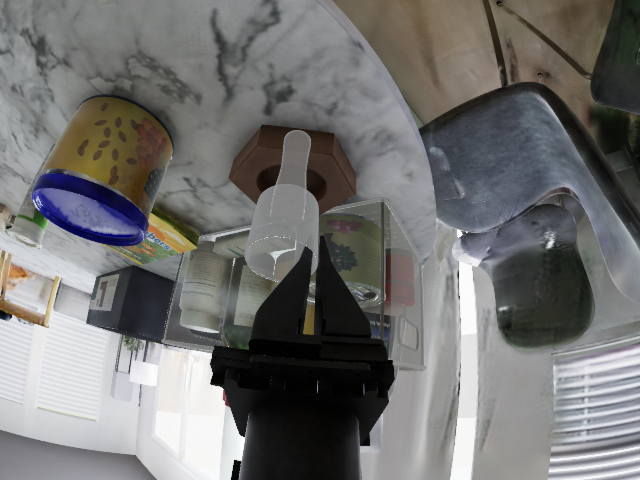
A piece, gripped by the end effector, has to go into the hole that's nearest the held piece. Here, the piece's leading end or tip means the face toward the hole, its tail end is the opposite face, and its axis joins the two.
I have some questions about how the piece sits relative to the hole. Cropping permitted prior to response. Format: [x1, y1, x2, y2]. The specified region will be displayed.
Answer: [190, 150, 350, 310]
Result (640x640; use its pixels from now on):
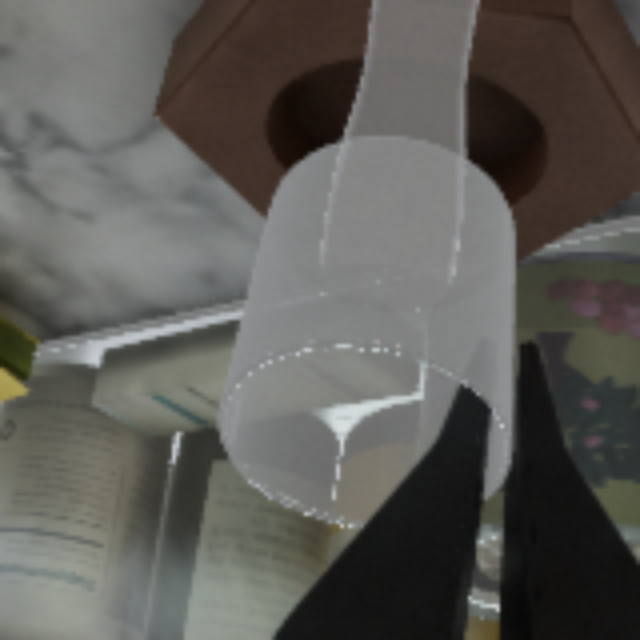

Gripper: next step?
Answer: Swing the piece's tail end 16° to the far side, pivoting on its leading end. Move the piece 13.0 mm to the near side. Then guide it straight in.
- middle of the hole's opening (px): [406, 146]
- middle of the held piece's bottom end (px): [392, 226]
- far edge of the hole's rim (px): [395, 218]
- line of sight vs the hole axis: 56°
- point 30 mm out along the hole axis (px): [383, 301]
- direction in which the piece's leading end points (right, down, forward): [0.03, -0.76, 0.64]
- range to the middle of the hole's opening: 21.5 cm
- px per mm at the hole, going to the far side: 3.2
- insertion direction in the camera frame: [0.08, -0.90, 0.42]
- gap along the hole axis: 8.5 mm
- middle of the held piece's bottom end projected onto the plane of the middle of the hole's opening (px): [398, 185]
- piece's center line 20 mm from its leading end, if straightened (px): [377, 327]
